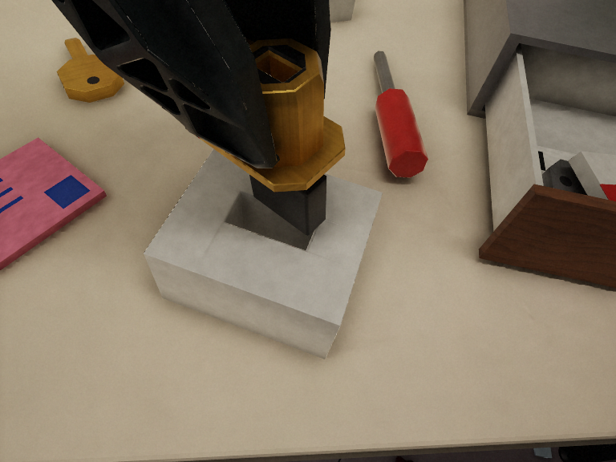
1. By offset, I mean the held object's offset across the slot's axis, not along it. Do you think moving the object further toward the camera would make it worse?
No
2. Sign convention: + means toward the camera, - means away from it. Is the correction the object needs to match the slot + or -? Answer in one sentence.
The correction is +.
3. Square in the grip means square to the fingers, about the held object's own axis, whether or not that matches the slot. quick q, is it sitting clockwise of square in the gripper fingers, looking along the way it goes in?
yes
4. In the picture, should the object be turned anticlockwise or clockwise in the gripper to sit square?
anticlockwise
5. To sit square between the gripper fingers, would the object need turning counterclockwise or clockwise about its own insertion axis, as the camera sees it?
Counterclockwise
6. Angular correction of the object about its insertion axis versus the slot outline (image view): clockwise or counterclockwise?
counterclockwise
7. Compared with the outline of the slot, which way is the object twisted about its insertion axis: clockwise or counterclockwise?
It's twisted clockwise.
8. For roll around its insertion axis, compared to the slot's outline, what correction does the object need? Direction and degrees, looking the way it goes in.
Counterclockwise 22°
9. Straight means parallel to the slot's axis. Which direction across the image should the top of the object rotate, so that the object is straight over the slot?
Right
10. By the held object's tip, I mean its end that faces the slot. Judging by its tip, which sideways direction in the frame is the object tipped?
Right
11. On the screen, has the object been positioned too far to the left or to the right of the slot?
It has been positioned too far to the right.
